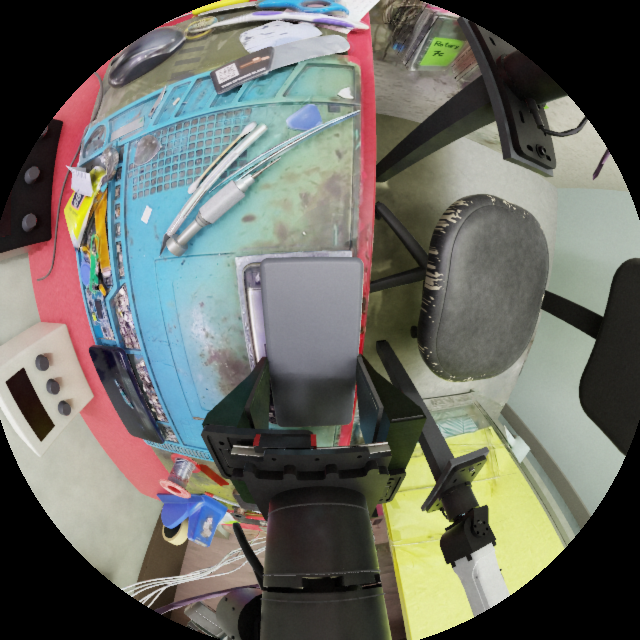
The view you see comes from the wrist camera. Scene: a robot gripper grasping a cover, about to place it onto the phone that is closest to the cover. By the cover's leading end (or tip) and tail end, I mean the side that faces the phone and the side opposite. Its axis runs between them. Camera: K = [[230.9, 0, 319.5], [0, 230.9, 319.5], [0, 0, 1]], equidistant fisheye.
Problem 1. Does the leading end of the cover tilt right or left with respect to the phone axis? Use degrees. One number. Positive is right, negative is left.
-0.9

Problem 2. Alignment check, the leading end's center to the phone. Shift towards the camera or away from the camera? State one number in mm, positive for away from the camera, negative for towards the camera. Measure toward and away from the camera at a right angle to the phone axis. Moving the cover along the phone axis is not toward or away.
-8.6

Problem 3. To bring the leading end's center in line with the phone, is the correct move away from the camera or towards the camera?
towards

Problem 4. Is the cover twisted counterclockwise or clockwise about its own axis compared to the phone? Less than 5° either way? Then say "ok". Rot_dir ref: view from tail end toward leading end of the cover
ok

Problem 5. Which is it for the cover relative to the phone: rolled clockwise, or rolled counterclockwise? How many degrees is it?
1.0° clockwise

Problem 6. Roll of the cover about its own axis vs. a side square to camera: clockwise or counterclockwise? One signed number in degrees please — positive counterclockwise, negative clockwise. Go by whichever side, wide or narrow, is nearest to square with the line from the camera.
-1.2
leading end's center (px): (313,357)
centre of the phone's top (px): (293,343)
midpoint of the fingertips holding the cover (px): (313,369)
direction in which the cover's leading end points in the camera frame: [-0.05, -0.35, 0.94]
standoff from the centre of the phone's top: 5.8 mm
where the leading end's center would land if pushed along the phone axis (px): (313,353)
